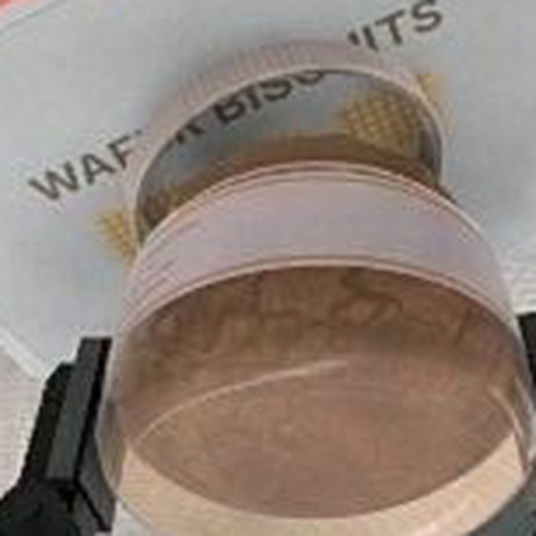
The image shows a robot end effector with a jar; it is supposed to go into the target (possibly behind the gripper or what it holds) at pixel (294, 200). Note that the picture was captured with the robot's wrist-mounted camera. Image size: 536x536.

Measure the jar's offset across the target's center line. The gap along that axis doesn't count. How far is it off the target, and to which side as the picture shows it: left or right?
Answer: 1.5 mm to the left

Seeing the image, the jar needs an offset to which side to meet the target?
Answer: The right

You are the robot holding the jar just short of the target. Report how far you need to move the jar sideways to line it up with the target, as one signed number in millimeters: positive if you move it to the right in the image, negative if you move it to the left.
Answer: +1.5 mm

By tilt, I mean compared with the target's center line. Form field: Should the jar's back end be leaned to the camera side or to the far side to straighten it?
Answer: The back end should be leaned 11° to the far side.

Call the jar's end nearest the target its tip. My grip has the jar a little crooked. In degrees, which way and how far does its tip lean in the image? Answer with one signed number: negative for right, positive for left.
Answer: -13°

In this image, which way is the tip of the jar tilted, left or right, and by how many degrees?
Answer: Right, 13 degrees

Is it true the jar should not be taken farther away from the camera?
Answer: Yes

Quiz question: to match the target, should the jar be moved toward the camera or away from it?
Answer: Toward it

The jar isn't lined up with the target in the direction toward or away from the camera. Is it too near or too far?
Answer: Too far
